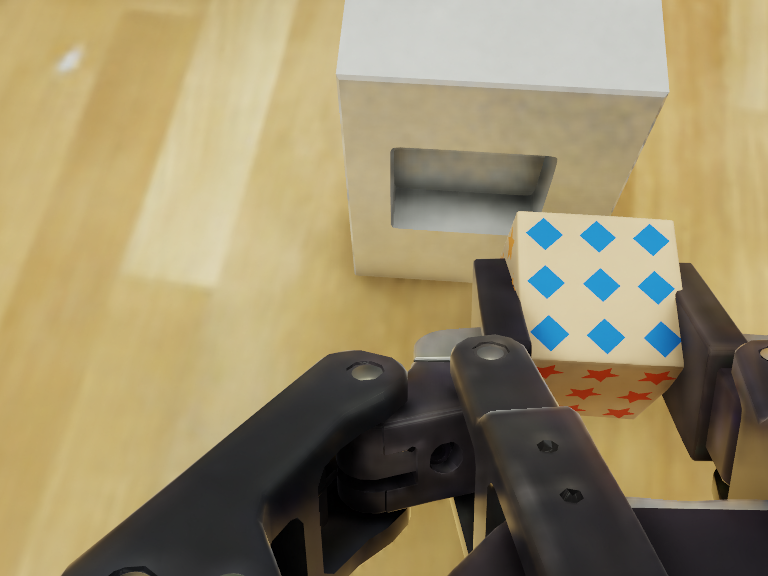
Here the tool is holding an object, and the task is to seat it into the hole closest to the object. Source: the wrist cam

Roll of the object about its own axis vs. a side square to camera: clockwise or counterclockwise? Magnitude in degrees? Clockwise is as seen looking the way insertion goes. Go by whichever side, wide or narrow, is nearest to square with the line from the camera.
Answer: 16 degrees clockwise
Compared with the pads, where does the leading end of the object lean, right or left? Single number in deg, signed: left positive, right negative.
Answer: -2
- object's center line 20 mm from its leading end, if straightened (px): (578, 340)
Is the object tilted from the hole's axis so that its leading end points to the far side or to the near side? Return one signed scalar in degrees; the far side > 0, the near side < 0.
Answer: 1
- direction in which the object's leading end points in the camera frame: [0.07, -0.90, 0.44]
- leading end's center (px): (576, 249)
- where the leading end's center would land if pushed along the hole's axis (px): (574, 186)
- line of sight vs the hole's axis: 58 degrees
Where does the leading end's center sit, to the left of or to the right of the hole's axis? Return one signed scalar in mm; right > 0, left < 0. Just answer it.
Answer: 23
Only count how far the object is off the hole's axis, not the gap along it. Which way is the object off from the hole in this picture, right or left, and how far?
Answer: Right, 23 mm
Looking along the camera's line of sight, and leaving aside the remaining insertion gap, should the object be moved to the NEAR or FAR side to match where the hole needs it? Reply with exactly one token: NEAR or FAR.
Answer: FAR
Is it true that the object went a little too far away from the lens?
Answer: No
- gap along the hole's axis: 15 mm
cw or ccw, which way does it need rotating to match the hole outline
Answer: ccw
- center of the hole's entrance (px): (467, 195)
